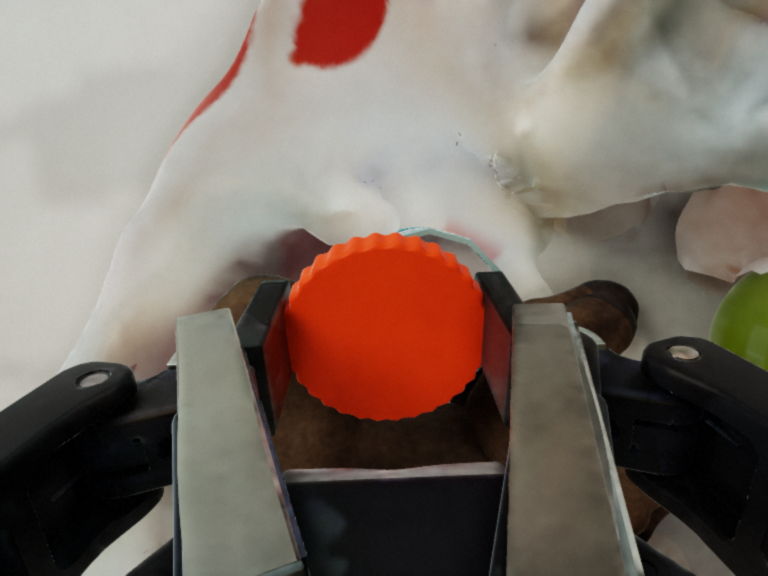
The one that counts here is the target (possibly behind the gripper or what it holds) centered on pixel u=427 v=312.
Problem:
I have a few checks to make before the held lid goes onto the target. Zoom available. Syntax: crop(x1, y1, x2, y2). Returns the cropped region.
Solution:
crop(190, 120, 590, 520)
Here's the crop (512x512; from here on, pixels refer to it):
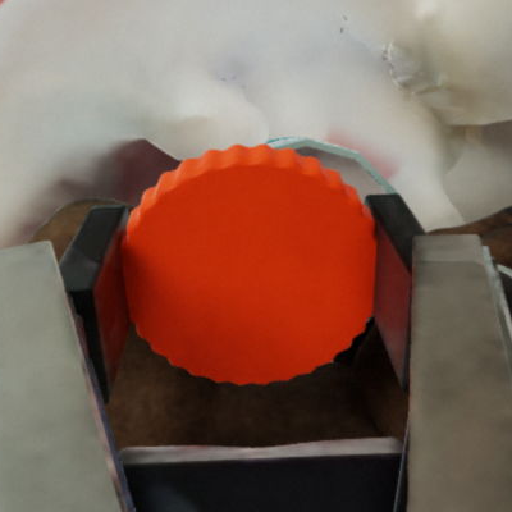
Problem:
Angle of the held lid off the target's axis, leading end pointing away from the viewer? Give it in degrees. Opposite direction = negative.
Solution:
-15
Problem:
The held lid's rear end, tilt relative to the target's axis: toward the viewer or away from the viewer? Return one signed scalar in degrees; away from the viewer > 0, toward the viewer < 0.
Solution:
15
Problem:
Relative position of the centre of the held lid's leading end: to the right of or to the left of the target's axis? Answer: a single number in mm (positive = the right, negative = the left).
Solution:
-12
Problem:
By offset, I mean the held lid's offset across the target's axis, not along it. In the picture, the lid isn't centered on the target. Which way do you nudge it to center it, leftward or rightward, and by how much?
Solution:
Rightward, 12 mm
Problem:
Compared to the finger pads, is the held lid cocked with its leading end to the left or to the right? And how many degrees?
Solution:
0°
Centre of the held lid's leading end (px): (250, 262)
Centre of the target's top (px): (304, 246)
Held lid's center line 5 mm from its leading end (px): (251, 275)
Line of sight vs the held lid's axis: 31°
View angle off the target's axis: 16°
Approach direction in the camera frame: [-0.02, -0.20, 0.98]
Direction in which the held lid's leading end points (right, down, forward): [-0.02, -0.45, 0.89]
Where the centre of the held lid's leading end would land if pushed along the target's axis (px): (249, 251)
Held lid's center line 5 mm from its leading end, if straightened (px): (251, 269)
